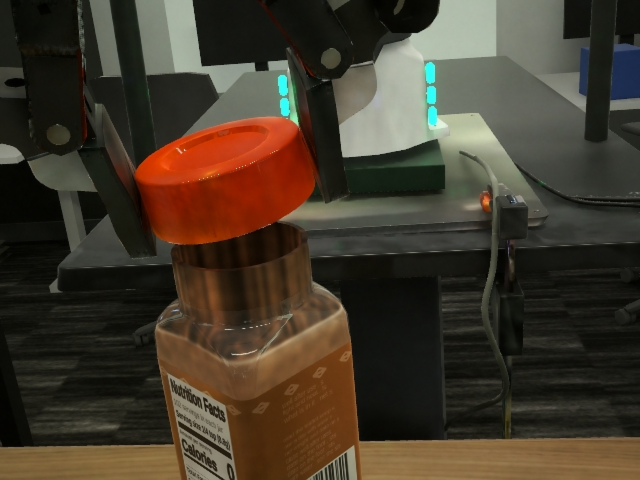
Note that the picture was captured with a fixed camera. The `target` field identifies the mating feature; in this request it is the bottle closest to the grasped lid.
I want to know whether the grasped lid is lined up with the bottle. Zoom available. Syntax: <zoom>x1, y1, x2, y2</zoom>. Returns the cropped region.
<zoom>80, 40, 350, 310</zoom>
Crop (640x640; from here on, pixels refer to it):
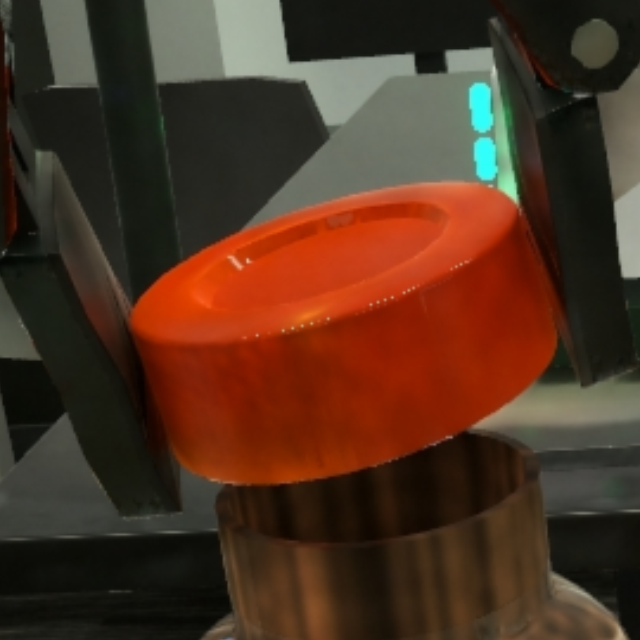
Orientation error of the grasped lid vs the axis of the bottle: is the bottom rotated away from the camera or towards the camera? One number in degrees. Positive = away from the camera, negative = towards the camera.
3
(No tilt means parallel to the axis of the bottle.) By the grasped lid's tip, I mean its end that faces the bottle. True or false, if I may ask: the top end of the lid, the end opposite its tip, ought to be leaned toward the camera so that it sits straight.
False
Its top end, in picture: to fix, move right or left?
right
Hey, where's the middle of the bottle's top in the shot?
(378, 480)
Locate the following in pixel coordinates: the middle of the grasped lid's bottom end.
(366, 387)
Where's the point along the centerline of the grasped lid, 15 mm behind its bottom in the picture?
(325, 263)
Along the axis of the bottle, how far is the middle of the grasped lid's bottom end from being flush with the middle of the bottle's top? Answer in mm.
11 mm
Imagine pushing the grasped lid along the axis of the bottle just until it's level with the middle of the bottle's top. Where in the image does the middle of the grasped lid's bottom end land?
(378, 481)
